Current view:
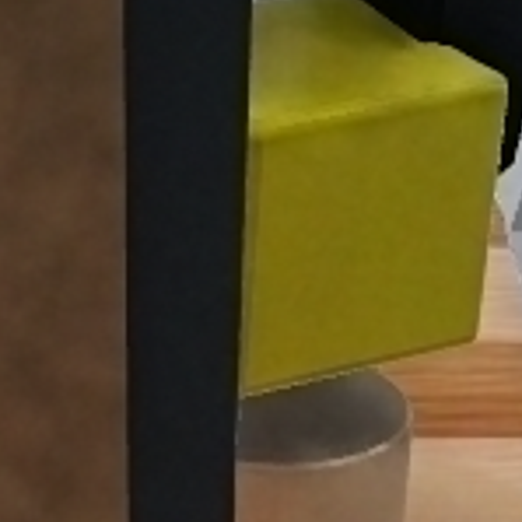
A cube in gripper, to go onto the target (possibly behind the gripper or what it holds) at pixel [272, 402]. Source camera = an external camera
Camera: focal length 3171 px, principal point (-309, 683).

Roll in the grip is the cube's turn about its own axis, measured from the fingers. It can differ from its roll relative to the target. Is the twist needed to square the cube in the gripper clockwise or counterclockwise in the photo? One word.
clockwise

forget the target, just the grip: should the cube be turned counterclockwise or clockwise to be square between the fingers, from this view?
clockwise

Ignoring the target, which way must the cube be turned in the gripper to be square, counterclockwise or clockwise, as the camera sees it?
It must be turned clockwise in the gripper.
